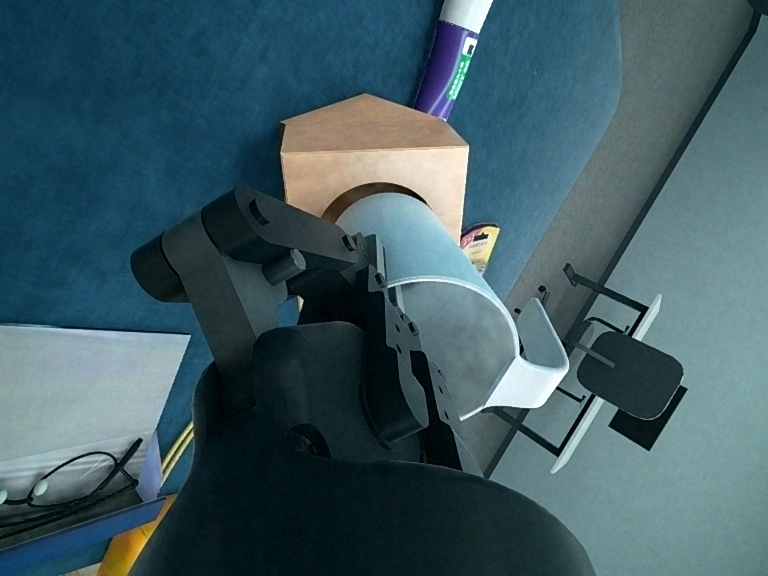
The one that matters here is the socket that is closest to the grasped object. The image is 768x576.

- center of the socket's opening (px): x=377, y=242
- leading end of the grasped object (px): x=386, y=245
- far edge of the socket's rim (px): x=391, y=291
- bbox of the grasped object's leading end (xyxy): [329, 191, 441, 293]
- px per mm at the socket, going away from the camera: 1.6
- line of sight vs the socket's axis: 28°
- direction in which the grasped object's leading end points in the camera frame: [-0.12, -0.53, 0.84]

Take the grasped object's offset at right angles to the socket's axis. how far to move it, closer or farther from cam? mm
closer, 3 mm

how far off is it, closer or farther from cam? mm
farther, 3 mm

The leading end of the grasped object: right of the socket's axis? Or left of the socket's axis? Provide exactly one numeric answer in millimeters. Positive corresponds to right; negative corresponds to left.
+4
